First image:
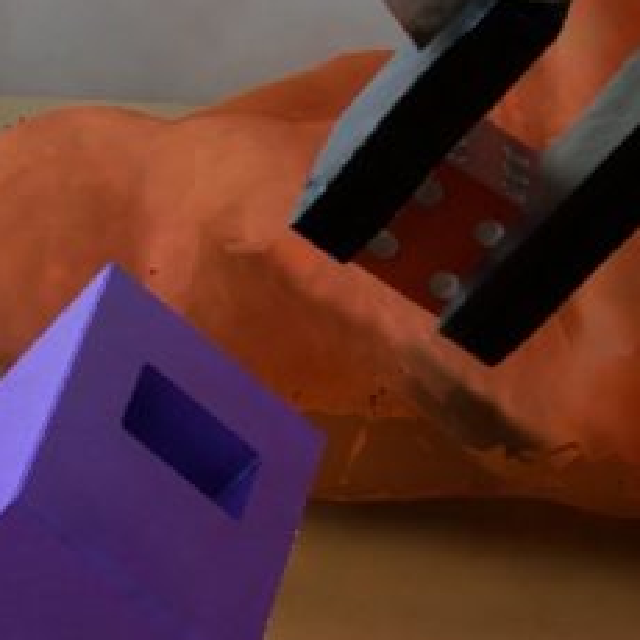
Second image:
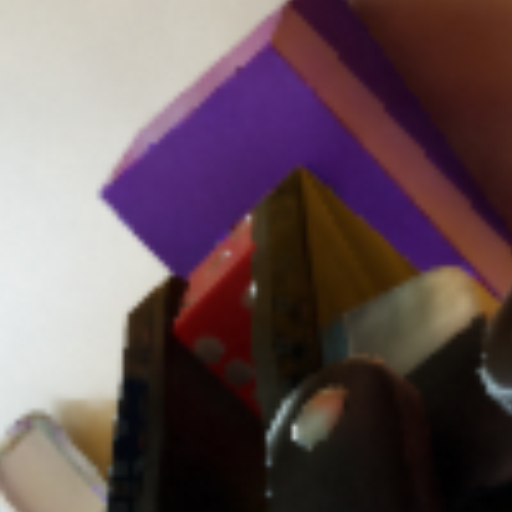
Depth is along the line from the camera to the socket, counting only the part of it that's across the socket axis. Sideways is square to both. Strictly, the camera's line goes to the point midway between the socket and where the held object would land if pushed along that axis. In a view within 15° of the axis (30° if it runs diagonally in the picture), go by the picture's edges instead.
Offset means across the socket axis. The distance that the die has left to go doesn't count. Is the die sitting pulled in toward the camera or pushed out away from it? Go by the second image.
Pulled in toward the camera, 5.4 mm.
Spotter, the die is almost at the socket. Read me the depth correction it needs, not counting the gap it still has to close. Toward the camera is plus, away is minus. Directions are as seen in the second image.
-5.4 mm
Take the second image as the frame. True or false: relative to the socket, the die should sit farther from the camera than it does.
True
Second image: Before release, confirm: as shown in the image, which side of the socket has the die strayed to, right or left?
Left
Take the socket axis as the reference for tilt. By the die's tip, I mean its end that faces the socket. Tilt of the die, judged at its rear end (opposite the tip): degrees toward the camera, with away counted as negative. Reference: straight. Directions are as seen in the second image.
-4°
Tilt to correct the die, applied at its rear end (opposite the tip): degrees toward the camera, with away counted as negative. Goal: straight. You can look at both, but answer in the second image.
4°
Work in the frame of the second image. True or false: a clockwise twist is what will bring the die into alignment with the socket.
True
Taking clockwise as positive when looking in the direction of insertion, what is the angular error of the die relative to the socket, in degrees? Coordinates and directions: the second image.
-7°
